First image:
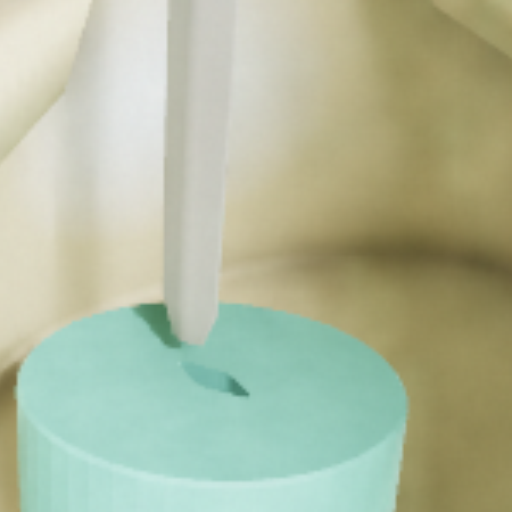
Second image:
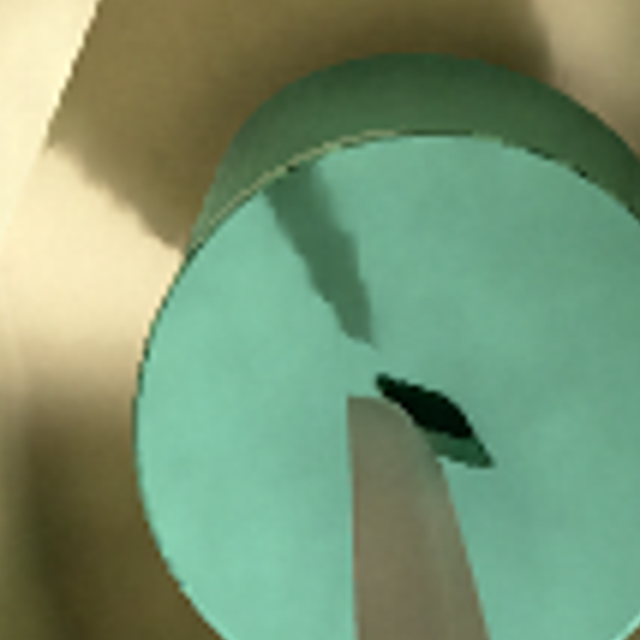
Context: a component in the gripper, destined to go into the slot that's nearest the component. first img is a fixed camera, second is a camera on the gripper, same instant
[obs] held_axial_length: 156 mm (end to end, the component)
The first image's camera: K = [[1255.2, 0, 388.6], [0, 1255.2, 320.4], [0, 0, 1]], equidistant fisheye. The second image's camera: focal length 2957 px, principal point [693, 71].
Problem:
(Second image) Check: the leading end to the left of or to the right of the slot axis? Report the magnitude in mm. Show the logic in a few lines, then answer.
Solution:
Leading end at [391, 414], slot at [432, 423]
Gap along the axis ≈ 4.2 mm
Pushed straight in, it lands at [388, 409]
Its miss has a component of 44.1 px left
Scale that way ≈ 13.01 px/mm
Offset = 44.1 / 13.01 = 3.4 mm
=> left, 3.4 mm

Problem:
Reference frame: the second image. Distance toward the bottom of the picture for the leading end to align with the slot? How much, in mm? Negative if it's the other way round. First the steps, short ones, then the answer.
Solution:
Leading end at [391, 414], slot at [432, 423]
Gap along the axis ≈ 4.2 mm
Pushed straight in, it lands at [388, 409]
Its miss has a component of 14.3 px toward the top of the picture
Scale that way ≈ 12.86 px/mm
Offset = 14.3 / 12.86 = 1.1 mm
=> 1.1

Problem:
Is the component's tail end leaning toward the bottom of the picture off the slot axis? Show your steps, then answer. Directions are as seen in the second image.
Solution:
Leading end at [391, 414]
50 mm back along its center line: [416, 617]
If it were straight, that would be at [425, 497]
The difference has a component of 121.0 px toward the bottom of the picture
At about 16.84 px/mm, that's 121.0 / 16.84 = 7.2 mm
Its tail end leans asin(7.2 / 50) = 8° that way, so its leading end points toward the top of the picture
=> yes
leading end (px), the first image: [187, 339]
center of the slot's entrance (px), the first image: [213, 379]
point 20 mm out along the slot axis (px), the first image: [223, 216]
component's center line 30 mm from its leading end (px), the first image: [194, 98]
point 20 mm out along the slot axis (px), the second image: [448, 451]
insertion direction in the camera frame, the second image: [-0.14, 0.02, 0.99]
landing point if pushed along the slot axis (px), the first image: [185, 371]

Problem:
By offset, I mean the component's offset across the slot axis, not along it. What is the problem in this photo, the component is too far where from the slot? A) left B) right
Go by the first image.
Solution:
A

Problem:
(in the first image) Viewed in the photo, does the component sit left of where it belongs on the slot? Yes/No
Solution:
Yes
